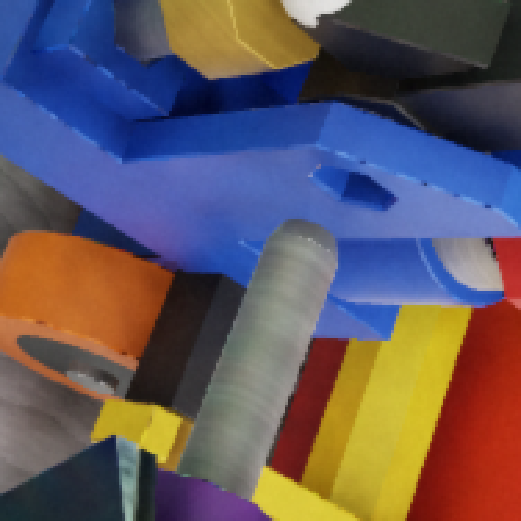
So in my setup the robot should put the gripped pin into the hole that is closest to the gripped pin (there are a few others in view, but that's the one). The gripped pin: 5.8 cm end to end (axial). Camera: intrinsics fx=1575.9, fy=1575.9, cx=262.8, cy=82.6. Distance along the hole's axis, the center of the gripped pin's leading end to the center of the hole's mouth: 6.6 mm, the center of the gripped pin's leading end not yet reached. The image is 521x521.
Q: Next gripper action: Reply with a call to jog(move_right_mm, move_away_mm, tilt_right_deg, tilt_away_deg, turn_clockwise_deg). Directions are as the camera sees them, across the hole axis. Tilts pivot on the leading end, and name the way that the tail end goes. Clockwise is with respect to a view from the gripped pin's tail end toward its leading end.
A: jog(2.6, 0.3, 0, 5, 0)
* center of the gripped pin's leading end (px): (309, 232)
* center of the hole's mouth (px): (352, 187)
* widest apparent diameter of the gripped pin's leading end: 68 px
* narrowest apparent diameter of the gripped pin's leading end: 26 px
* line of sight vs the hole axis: 69.7°
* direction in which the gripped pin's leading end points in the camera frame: [0.34, -0.82, 0.46]
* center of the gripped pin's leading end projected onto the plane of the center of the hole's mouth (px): (330, 178)
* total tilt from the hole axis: 4.7°
